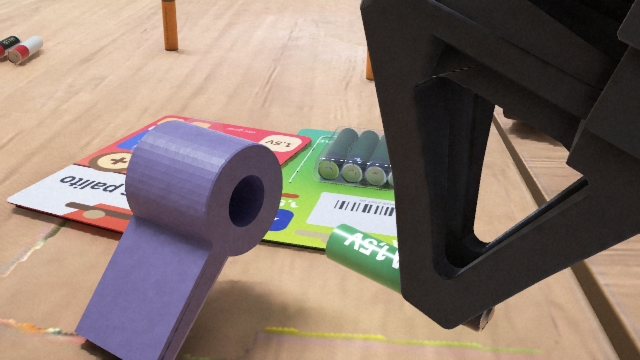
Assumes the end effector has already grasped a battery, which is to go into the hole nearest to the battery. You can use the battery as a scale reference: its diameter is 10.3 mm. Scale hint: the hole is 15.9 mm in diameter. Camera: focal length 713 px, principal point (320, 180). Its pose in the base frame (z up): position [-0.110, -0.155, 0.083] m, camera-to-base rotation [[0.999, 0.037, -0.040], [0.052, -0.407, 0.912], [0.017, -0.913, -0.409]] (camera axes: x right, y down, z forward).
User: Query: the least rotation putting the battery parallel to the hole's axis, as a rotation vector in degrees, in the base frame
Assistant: [-3, -5, 0]
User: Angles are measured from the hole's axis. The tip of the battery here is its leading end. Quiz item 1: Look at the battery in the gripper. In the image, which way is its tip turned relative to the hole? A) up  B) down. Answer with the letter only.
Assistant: A
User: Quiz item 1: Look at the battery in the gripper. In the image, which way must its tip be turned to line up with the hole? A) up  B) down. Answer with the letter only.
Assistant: B
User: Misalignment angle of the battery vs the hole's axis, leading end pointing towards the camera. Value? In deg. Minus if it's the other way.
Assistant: 3.9
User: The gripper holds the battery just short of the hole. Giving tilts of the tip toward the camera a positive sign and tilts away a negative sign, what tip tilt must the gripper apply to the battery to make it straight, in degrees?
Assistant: -3.9°
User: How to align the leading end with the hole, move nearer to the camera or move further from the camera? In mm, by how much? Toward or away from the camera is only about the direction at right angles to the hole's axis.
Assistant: 4.1 mm further
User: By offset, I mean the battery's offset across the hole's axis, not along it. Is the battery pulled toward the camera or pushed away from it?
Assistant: pulled
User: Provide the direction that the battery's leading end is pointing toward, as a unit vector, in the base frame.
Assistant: [-0.84, 0.53, 0.11]
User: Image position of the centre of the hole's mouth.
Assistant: (247, 201)
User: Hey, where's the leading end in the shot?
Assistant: (335, 240)
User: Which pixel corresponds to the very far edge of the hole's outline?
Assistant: (262, 206)
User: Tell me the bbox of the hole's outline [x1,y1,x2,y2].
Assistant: [228, 174, 264, 227]
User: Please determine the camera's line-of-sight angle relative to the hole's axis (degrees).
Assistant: 53.3
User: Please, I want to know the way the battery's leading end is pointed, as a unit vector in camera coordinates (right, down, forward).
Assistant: [-0.81, -0.35, 0.47]
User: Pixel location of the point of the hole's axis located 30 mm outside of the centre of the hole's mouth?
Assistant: (331, 230)
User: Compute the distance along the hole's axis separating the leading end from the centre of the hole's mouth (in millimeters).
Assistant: 34.6
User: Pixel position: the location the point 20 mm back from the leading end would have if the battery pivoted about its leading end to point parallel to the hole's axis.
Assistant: (402, 264)
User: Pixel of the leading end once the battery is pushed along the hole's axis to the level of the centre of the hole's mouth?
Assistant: (236, 205)
